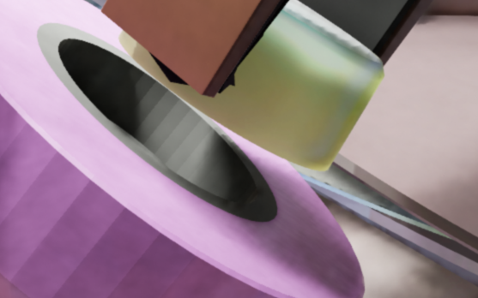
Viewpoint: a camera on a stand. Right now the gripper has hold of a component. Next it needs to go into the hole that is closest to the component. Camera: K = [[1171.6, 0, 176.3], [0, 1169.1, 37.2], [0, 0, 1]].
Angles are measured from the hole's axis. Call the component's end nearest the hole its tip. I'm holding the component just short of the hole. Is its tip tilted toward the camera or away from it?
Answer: Toward the camera.
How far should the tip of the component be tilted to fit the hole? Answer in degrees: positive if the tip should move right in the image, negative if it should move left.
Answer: -6°
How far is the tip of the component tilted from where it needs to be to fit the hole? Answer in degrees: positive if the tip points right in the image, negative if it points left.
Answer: +6°
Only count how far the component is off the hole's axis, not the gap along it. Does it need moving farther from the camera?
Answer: Yes.
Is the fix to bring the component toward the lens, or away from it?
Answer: Away from the lens, 4.1 mm.
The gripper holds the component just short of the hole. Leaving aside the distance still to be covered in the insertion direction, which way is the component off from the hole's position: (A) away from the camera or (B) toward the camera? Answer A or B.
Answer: B
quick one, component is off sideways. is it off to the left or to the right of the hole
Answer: to the right
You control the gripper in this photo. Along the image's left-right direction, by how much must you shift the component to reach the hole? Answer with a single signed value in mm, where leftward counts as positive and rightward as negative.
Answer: +7.8 mm
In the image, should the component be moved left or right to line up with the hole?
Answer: Left
